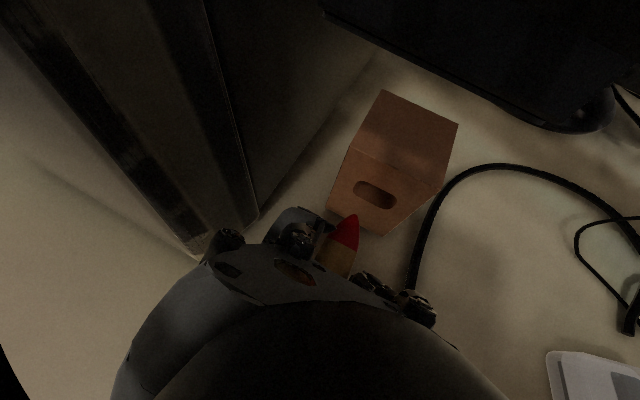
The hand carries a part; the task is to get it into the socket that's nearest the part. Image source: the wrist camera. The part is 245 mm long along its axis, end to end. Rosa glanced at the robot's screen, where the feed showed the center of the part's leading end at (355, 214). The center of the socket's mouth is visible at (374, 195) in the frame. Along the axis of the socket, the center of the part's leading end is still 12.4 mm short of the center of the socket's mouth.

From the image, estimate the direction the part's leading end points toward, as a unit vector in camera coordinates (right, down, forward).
[0.44, -0.81, 0.37]
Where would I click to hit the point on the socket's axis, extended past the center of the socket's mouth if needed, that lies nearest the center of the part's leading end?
(367, 210)
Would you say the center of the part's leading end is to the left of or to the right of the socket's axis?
Left
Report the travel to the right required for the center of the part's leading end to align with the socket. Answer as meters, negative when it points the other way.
+0.006
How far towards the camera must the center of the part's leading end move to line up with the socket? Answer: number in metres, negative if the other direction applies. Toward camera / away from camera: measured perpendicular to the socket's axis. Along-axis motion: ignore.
+0.013
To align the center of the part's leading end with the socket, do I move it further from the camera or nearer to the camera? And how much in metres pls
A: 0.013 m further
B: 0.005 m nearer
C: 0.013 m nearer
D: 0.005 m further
C
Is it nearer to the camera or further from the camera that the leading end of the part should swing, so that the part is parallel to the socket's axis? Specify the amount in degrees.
Further, 6°
